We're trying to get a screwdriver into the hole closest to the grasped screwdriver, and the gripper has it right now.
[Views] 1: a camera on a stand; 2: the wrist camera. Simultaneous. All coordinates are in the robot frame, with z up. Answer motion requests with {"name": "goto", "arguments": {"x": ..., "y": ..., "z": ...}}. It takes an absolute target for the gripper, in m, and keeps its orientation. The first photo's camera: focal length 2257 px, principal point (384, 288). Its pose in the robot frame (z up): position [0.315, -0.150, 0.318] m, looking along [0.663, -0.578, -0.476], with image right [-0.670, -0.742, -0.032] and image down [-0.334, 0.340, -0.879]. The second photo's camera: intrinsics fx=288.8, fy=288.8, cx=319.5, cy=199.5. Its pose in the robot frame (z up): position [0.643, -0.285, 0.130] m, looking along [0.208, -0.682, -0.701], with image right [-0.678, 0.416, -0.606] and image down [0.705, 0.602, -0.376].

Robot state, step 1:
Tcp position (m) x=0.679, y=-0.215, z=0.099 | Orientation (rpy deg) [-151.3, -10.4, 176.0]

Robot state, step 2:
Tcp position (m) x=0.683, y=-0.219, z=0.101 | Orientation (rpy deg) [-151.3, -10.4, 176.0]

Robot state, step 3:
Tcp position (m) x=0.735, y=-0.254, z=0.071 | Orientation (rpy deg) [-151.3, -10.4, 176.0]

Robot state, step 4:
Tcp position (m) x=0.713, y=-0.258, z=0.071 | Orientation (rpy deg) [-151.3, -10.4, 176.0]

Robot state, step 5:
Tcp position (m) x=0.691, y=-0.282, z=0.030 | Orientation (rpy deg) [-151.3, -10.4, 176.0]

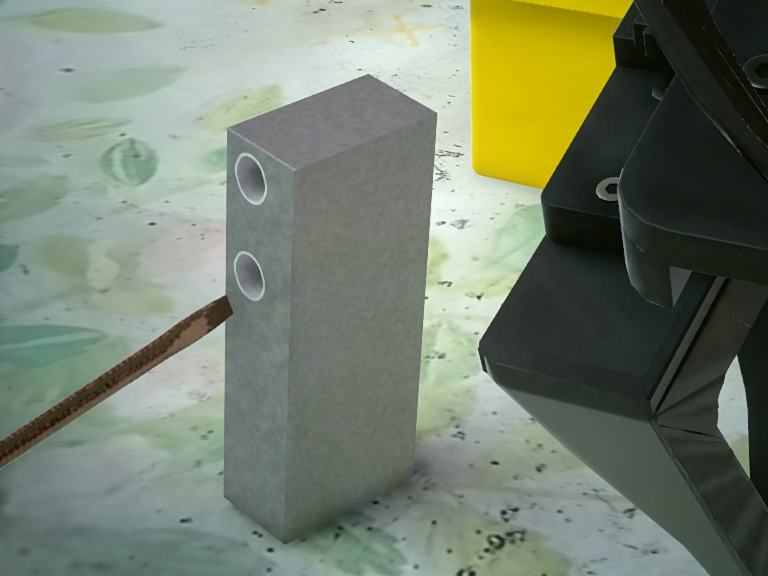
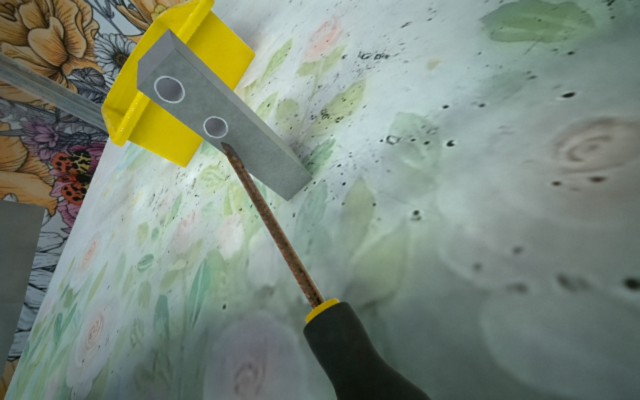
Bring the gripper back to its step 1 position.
{"name": "goto", "arguments": {"x": 0.679, "y": -0.215, "z": 0.099}}
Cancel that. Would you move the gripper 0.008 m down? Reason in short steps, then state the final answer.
Now at x=0.691, y=-0.282, z=0.030
Move by x=0.000, y=0.000, z=-0.008
x: 0.691 + 0.000 = 0.691
y: -0.282 + 0.000 = -0.282
z: 0.030 - 0.008 = 0.022
Answer: {"name": "goto", "arguments": {"x": 0.691, "y": -0.282, "z": 0.022}}
